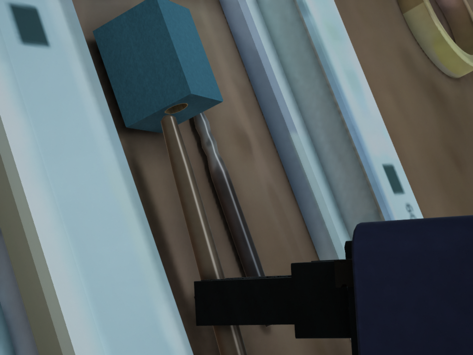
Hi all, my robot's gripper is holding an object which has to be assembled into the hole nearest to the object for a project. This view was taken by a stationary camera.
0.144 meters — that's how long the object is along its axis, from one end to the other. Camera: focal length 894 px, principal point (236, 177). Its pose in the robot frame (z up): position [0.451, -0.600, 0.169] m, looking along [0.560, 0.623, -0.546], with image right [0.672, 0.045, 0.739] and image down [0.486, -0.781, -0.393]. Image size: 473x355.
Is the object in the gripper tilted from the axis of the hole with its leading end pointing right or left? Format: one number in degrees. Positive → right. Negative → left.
4
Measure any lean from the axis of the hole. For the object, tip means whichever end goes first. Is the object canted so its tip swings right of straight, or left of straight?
Right
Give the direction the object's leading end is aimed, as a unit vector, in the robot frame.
[-0.55, 0.83, 0.08]
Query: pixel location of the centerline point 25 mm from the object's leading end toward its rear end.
(184, 178)
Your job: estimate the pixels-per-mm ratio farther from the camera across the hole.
0.8
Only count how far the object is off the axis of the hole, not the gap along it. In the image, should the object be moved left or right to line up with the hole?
Right
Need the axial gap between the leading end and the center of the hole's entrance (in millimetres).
4
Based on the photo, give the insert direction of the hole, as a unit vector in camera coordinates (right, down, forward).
[-0.34, -0.92, 0.20]
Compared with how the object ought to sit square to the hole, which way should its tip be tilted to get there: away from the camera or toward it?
Away from the camera
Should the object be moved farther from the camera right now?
Yes
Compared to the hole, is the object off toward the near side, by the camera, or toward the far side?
Toward the near side, 9 mm.
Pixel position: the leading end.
(167, 115)
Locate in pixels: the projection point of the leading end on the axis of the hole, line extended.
(179, 118)
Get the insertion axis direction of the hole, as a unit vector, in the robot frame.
[-0.56, 0.83, 0.00]
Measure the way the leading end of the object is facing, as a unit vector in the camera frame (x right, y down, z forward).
[-0.27, -0.95, 0.17]
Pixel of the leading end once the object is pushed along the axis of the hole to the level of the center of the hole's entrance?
(163, 106)
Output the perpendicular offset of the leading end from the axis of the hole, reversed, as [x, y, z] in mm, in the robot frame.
[7.9, 5.4, -1.7]
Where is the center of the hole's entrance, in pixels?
(176, 108)
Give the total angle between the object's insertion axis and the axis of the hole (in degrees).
5
